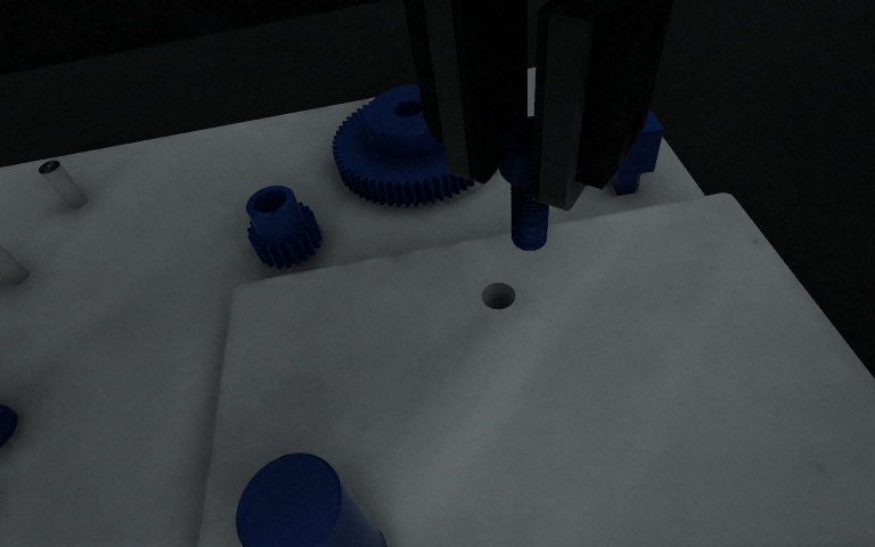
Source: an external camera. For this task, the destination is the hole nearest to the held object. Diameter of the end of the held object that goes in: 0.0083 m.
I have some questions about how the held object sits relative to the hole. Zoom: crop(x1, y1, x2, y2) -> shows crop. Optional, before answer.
crop(360, 130, 650, 420)
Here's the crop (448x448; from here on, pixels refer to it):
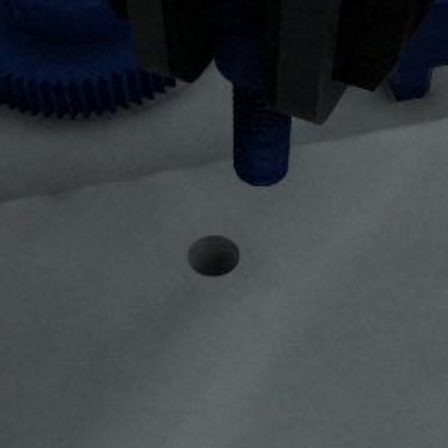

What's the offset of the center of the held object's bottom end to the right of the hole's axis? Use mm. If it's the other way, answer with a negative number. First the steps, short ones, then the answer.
Leading end at (260, 166), hole at (213, 255)
Gap along the axis ≈ 24.0 mm
Pushed straight in, it lands at (259, 263)
Its miss has a component of 46.1 px to the right
Scale that way ≈ 5.81 px/mm
Offset = 46.1 / 5.81 = 7.9 mm
Answer: 7.9

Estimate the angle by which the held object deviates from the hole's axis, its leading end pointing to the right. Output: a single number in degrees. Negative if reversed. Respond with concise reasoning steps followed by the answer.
Leading end at (260, 166)
20 mm back along its center line: (261, 62)
If it were straight, that would be at (261, 62)
The difference has a component of 0.8 px to the left
At about 7.64 px/mm, that's 0.8 / 7.64 = 0.1 mm
Its top leans asin(0.1 / 20) = 0° that way
Answer: 0

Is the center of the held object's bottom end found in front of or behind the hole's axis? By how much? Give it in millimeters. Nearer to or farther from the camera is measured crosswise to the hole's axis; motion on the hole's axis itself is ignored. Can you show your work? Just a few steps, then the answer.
Leading end at (260, 166), hole at (213, 255)
Gap along the axis ≈ 24.0 mm
Pushed straight in, it lands at (259, 263)
Its miss has a component of 9.4 px toward the viewer
Scale that way ≈ 4.55 px/mm
Offset = 9.4 / 4.55 = 2.1 mm
Answer: in front, 2.1 mm
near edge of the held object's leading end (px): (261, 187)
